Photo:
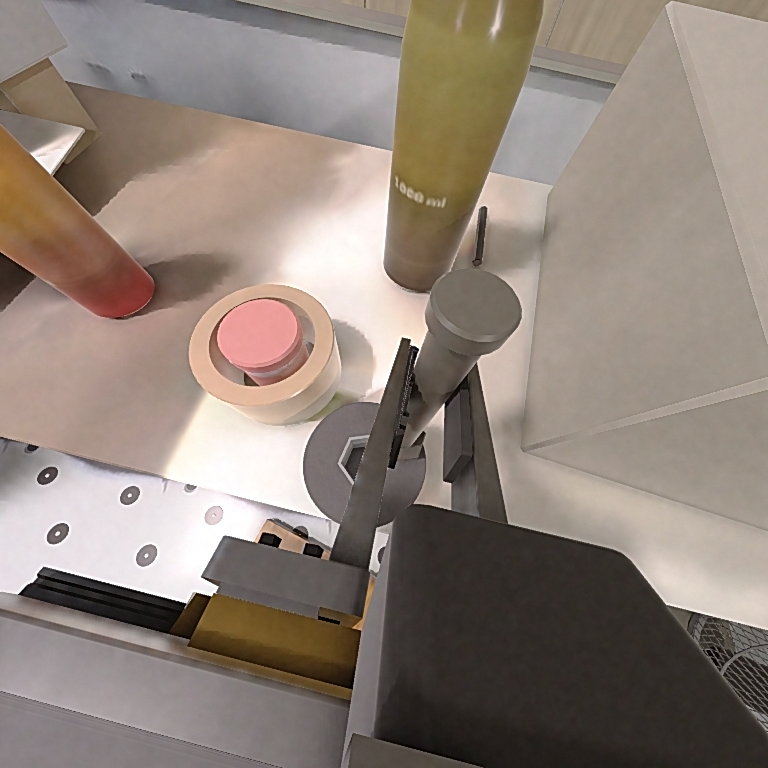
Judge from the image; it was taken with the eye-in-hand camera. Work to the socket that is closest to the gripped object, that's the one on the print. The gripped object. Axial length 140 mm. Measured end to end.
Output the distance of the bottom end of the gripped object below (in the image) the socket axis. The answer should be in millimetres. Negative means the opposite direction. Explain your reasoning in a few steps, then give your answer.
Bottom at [401, 438], socket at [365, 459]
Gap along the axis ≈ 10.6 mm
Pushed straight in, it lands at [399, 441]
Its miss has a component of 18.4 px up in the image
Scale that way ≈ 1.39 px/mm
Offset = 18.4 / 1.39 = 13.2 mm
So: -13.2
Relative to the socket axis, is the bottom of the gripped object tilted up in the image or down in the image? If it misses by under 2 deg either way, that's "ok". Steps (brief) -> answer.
Bottom at [401, 438]
50 mm back along its center line: [414, 416]
If it were straight, that would be at [412, 418]
The difference has a component of 1.5 px up in the image
At about 1.8 px/mm, that's 1.5 / 1.8 = 0.8 mm
Its upper end leans asin(0.8 / 50) = 1° that way, so its bottom points down in the image
So: ok
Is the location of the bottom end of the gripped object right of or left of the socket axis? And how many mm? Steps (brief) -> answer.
Bottom at [401, 438], socket at [365, 459]
Gap along the axis ≈ 10.6 mm
Pushed straight in, it lands at [399, 441]
Its miss has a component of 33.7 px right
Scale that way ≈ 1.36 px/mm
Offset = 33.7 / 1.36 = 24.8 mm
So: Right, 24.8 mm
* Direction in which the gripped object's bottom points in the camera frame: [-0.08, 0.42, 0.91]
